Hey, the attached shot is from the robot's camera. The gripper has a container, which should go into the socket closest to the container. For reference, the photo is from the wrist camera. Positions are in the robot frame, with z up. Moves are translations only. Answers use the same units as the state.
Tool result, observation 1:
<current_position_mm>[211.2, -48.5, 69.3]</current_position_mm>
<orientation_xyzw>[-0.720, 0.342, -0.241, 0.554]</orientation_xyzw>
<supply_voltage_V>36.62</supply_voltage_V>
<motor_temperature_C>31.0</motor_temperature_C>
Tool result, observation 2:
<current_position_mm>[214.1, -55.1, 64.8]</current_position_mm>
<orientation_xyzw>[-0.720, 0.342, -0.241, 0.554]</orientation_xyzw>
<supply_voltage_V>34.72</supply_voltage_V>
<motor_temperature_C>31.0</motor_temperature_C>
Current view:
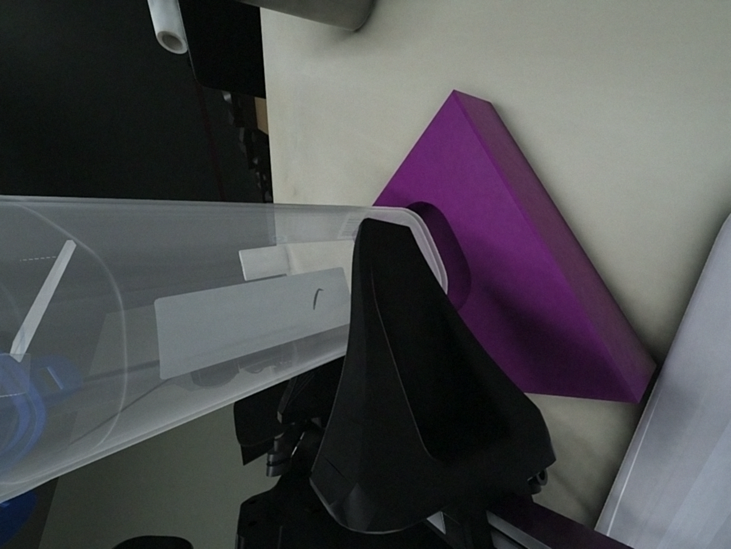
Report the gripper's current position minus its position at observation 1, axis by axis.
[2.9, -6.6, -4.5]
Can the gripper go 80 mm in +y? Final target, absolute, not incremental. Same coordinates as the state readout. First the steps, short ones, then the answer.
Now at [214.1, -55.1, 64.8]
Move by [0.0, 80.0, 0.0]
x: 214.1 + 0.0 = 214.1
y: -55.1 + 80.0 = 24.9
z: 64.8 + 0.0 = 64.8
Final answer: [214.1, 24.9, 64.8]
